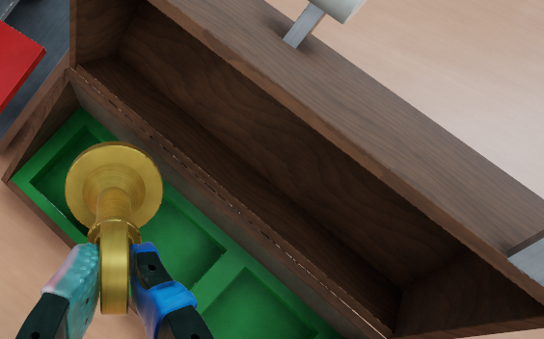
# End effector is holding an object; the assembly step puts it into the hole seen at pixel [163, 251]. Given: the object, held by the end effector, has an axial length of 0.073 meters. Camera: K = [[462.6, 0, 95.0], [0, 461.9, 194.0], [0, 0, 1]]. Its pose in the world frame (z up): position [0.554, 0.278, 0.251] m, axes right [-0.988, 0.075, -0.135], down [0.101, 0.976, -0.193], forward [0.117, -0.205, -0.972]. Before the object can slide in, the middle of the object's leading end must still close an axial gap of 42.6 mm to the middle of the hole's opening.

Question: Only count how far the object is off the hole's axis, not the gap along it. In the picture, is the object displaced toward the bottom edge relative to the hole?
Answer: No

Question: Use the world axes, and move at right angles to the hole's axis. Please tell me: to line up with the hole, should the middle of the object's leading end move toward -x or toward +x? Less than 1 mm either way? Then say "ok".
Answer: -x

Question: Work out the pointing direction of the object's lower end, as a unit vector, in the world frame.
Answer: [0.03, -0.60, -0.80]

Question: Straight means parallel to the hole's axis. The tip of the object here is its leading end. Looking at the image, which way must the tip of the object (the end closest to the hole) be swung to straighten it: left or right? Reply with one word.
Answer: right

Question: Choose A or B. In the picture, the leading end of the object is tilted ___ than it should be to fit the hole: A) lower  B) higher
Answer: B

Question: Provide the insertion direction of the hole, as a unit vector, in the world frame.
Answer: [0.00, 0.00, -1.00]

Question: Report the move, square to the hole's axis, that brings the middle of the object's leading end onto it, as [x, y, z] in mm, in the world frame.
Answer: [-18.3, 25.7, 0.0]

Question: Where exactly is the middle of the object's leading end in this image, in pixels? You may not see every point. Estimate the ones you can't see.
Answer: (113, 186)

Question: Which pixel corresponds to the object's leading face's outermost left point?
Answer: (66, 189)

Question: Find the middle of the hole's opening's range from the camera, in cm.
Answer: 23.1 cm

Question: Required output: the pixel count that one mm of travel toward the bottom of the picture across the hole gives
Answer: 2.0

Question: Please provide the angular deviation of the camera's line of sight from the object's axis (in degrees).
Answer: 25°

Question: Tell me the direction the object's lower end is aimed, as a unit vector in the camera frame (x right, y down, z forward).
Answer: [0.03, -0.43, 0.90]

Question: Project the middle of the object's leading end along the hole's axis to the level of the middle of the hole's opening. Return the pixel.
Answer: (121, 204)

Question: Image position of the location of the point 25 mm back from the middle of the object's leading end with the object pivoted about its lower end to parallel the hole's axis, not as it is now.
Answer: (107, 171)

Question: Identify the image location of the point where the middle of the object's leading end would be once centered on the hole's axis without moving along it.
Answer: (164, 243)
